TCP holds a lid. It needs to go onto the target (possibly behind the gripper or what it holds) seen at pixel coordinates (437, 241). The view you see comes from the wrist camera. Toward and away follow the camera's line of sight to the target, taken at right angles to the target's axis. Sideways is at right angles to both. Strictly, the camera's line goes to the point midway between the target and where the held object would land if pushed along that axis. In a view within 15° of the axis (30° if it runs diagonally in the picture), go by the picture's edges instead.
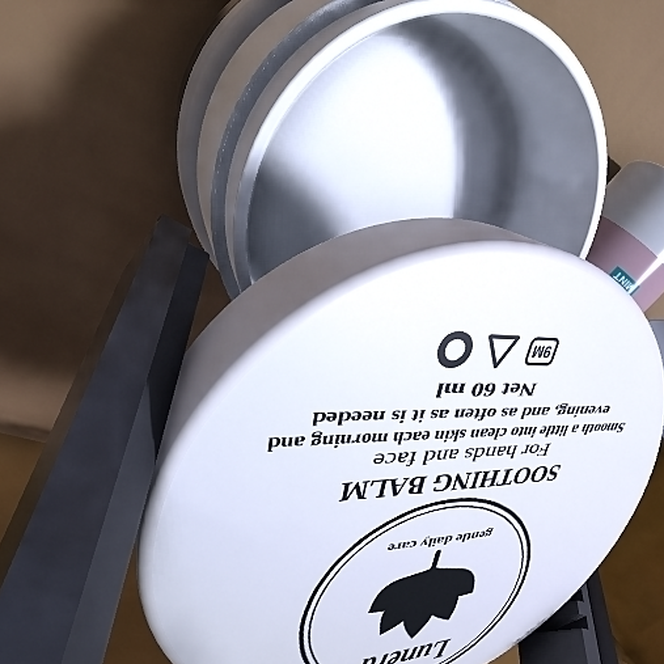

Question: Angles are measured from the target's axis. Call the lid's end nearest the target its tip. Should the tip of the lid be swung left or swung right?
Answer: It should be swung right.
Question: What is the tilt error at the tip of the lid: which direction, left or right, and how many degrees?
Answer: Left, 6°
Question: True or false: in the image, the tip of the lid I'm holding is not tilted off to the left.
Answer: False
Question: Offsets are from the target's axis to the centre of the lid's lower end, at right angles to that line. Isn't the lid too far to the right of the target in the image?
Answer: No
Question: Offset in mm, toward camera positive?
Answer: -9 mm
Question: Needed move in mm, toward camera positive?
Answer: 9 mm
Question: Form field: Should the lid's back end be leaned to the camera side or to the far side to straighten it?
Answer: The back end should be leaned 5° to the far side.
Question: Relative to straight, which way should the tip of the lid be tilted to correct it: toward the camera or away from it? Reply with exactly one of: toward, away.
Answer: toward
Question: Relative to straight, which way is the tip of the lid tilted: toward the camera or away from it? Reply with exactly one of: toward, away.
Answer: away
